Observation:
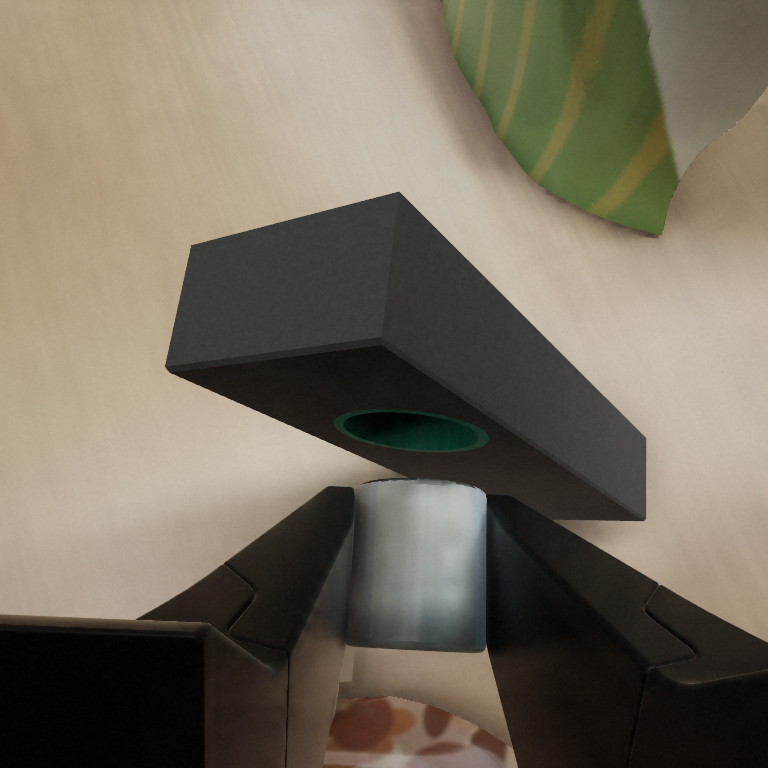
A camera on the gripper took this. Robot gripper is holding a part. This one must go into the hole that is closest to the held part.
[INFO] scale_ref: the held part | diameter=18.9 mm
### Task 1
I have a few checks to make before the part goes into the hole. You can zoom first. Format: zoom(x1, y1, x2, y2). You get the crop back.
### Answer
zoom(190, 260, 610, 680)
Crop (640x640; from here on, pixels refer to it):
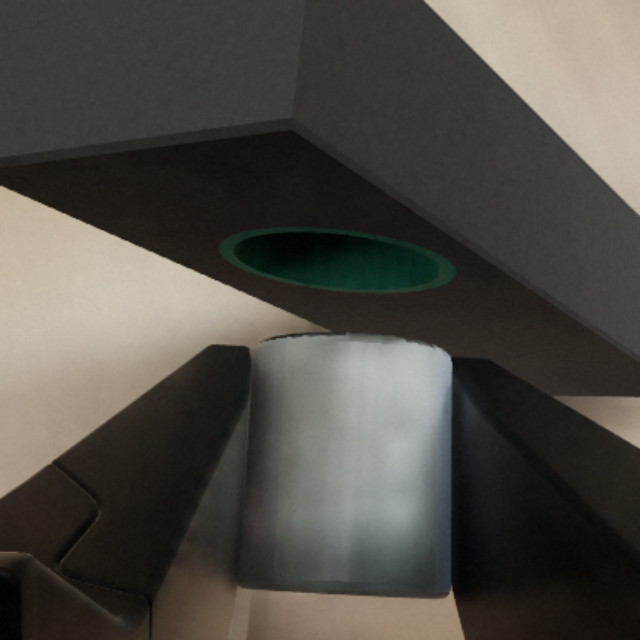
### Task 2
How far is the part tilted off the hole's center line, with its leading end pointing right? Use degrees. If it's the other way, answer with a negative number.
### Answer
-4
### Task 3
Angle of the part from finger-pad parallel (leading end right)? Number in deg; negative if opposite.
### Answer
1
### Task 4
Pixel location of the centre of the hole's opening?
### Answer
(336,263)
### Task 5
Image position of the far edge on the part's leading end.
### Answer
(347,368)
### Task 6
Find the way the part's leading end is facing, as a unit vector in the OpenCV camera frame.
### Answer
[0.05, -0.95, 0.32]
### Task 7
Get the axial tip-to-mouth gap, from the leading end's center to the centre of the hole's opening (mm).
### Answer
8.3
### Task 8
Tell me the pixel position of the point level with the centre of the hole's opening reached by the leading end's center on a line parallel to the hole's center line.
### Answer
(358,265)
